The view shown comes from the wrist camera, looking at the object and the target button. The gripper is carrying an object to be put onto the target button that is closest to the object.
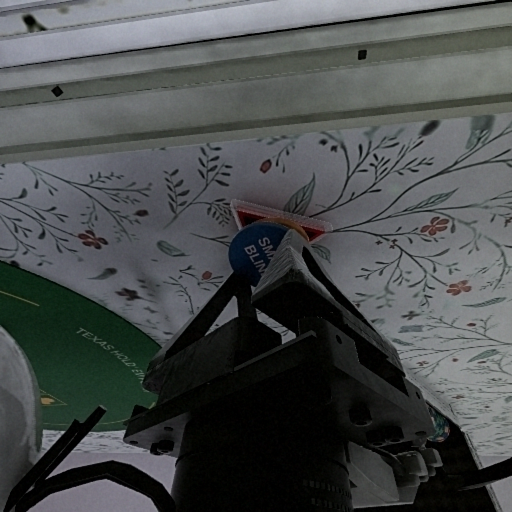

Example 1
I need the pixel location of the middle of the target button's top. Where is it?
(273, 252)
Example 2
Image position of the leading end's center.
(267, 255)
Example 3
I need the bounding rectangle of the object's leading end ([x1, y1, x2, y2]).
[230, 221, 306, 285]
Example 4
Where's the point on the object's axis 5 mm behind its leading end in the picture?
(266, 259)
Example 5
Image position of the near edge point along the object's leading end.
(267, 221)
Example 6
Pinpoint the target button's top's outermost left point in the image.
(236, 252)
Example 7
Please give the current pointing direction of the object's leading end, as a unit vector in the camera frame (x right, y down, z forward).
[0.18, -0.56, 0.81]
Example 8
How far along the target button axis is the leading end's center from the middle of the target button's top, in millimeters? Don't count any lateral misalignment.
7.2 mm
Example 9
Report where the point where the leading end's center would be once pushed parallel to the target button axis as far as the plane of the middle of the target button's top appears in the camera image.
(267, 247)
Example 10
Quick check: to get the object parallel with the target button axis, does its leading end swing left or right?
left
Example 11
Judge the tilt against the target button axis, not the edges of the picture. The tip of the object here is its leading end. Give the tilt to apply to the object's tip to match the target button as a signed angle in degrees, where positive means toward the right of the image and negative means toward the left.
-8°
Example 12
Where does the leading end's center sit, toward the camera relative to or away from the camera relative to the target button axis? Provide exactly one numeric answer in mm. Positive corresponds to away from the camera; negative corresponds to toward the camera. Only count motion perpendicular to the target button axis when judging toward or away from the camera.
-4.0
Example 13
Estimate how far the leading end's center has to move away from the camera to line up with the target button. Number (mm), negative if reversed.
4.0
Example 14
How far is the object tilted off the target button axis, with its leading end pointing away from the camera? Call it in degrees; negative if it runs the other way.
9
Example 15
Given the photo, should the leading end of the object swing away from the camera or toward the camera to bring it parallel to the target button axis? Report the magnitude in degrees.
toward, 9 degrees
